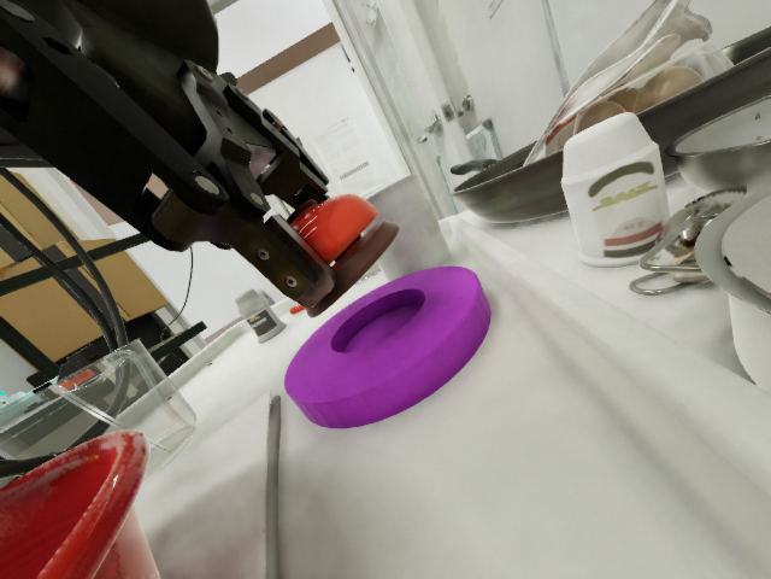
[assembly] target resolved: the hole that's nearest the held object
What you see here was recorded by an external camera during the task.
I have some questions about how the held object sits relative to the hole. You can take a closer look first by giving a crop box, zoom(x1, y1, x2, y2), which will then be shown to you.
zoom(220, 130, 530, 440)
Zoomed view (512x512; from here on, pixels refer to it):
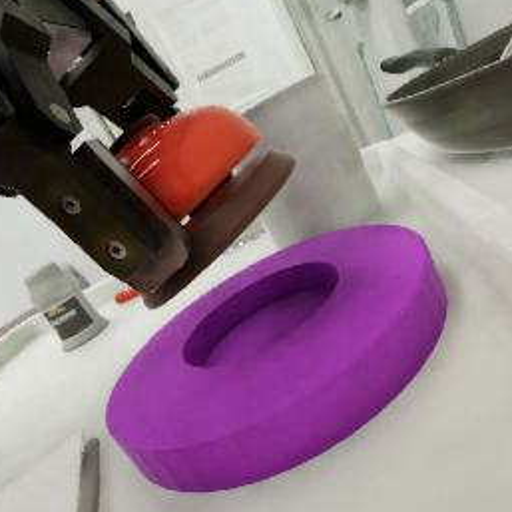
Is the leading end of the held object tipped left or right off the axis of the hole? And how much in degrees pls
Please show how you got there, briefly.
Leading end at (223, 234)
30 mm back along its center line: (158, 171)
If it were straight, that would be at (178, 156)
The difference has a component of 24.6 px left
At about 3.03 px/mm, that's 24.6 / 3.03 = 8.1 mm
Its top leans asin(8.1 / 30) = 16° that way, so its leading end points right
Answer: 16° right
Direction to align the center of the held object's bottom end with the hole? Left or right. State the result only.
left
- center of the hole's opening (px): (258, 309)
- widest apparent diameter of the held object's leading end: 210 px
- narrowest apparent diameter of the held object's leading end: 25 px
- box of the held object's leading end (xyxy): [151, 161, 298, 312]
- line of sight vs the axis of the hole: 69°
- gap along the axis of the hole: 38.2 mm
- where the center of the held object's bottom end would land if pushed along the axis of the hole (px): (274, 321)
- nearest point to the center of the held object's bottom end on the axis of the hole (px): (212, 230)
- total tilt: 16°
